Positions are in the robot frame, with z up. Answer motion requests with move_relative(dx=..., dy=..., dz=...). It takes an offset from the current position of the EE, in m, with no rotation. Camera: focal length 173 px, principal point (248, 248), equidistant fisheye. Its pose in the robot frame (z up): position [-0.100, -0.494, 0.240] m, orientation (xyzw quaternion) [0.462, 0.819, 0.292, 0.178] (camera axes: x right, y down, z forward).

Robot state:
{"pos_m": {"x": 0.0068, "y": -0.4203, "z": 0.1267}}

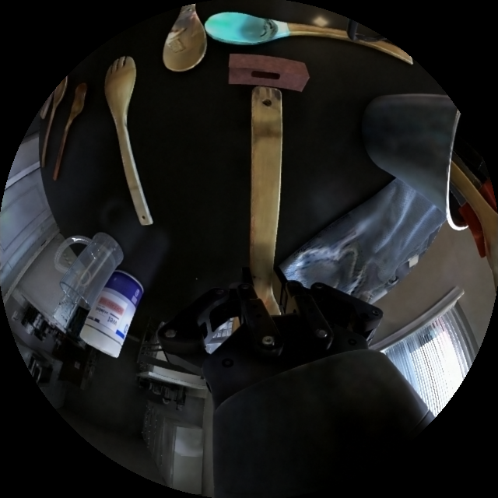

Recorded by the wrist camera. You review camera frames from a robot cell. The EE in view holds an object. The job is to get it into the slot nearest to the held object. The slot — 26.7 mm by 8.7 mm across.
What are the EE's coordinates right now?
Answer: {"x": 0.0068, "y": -0.4203, "z": 0.1267}
